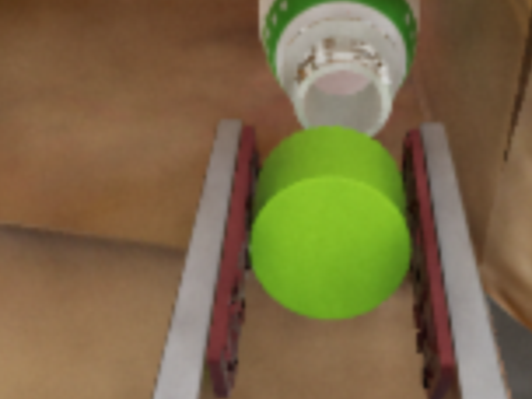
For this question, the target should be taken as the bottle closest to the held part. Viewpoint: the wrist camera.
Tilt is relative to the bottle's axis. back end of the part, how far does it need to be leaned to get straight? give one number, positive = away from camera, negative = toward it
+8°

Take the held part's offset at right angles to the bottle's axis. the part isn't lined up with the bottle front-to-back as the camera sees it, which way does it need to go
forward, toward the camera

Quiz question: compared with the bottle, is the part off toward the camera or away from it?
Away from it

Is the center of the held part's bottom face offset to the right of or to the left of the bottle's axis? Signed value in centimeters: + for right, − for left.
-0.34

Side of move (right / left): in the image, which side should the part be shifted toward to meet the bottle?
Right
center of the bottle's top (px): (342, 105)
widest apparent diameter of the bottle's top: 96 px
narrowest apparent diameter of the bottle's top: 81 px
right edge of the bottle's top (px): (391, 104)
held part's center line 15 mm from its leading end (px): (330, 245)
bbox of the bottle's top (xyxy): [295, 63, 390, 144]
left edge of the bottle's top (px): (294, 105)
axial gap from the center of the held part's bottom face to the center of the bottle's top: 2.64 cm
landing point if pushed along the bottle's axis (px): (329, 115)
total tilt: 8°
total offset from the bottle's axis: 0.47 cm
